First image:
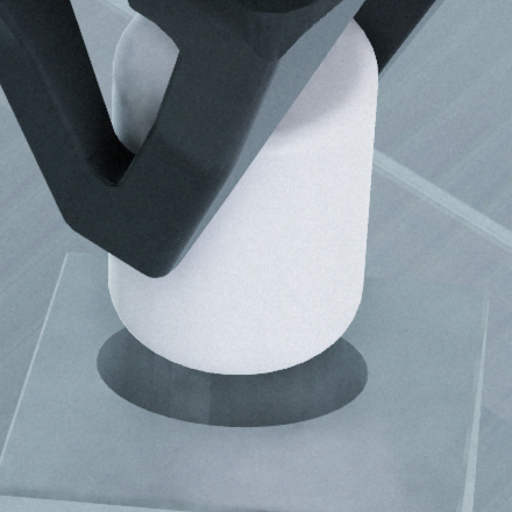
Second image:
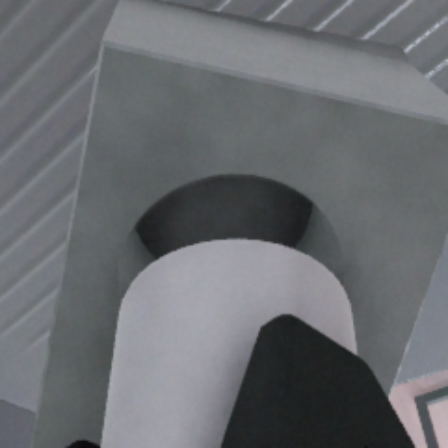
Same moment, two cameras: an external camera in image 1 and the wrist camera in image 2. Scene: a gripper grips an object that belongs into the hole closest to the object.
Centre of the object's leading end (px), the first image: (235,290)
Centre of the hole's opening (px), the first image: (232,366)
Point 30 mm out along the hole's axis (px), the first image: (245,137)
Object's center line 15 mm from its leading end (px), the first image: (239,200)
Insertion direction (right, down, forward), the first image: [-0.07, 0.92, 0.38]
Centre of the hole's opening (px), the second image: (233,280)
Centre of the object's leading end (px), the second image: (236,313)
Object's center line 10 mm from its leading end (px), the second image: (236,375)
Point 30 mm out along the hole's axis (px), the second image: (249,405)
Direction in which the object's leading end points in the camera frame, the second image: [-0.04, -0.68, 0.73]
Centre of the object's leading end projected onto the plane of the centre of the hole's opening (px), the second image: (231,279)
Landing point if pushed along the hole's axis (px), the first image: (230,365)
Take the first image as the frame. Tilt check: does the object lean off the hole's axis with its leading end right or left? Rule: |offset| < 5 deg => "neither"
neither
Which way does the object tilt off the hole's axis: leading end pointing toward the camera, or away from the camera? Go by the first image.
Away
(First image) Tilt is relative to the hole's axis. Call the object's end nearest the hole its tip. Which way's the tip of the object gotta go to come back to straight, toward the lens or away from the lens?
Toward
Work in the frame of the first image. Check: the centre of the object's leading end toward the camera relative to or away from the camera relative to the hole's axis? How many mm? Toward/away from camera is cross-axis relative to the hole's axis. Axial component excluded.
Away, 0.2 mm
